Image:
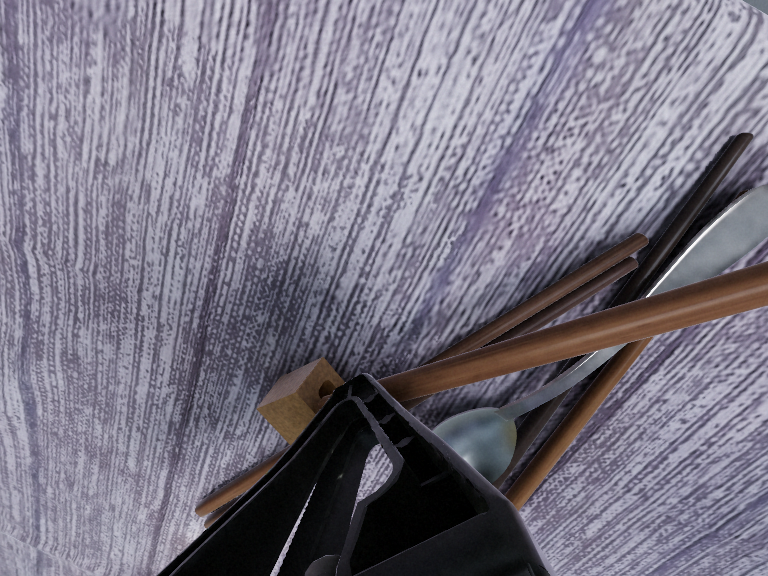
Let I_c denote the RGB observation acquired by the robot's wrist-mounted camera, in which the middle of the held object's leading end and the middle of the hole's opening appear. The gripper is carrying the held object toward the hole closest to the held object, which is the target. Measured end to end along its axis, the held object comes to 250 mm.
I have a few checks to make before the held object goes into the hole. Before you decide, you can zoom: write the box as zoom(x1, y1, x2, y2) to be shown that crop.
zoom(260, 340, 370, 450)
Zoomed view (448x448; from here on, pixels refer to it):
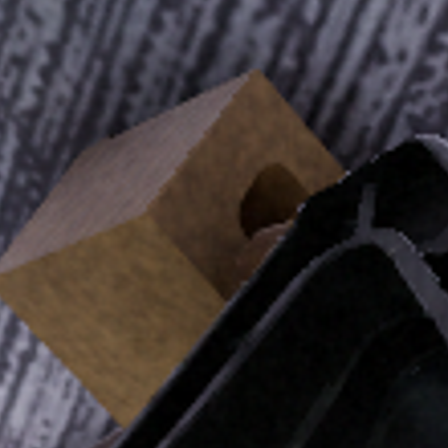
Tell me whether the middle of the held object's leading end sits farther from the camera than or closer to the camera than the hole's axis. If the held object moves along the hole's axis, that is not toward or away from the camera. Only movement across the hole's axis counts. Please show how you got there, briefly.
Leading end at (260, 281), hole at (279, 215)
Gap along the axis ≈ 3.5 mm
Pushed straight in, it lands at (235, 289)
Its miss has a component of 61.6 px closer to the camera
Scale that way ≈ 8.64 px/mm
Offset = 61.6 / 8.64 = 7.1 mm
=> Closer
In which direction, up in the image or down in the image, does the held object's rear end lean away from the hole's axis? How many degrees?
Down, 2°
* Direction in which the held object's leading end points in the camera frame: [-0.82, 0.38, 0.42]
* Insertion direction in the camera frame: [-0.75, 0.43, 0.51]
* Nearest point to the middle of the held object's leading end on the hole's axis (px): (303, 206)
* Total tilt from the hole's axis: 7°
